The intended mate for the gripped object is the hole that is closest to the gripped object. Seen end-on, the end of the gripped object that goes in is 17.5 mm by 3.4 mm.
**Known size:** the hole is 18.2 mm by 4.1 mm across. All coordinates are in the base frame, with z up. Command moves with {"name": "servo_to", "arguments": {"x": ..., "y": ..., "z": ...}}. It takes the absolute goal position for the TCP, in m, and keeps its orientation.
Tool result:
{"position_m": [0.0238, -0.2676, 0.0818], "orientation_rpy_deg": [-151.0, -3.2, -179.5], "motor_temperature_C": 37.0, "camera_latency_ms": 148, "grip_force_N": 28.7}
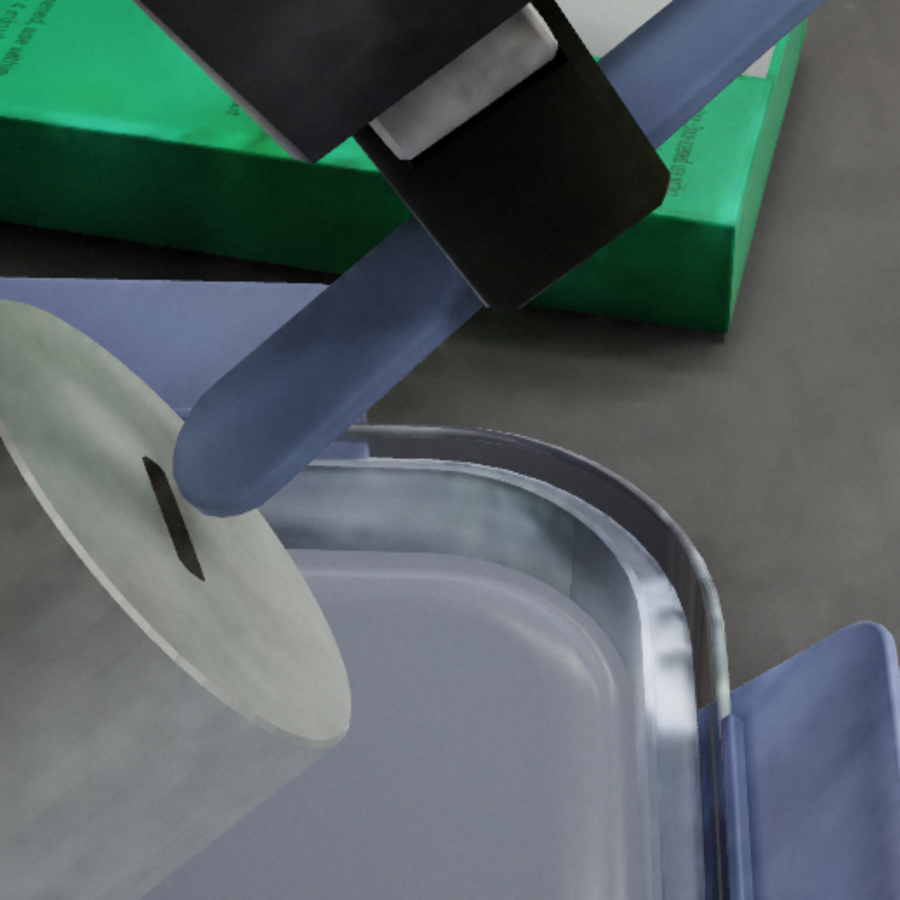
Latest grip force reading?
28.7 N
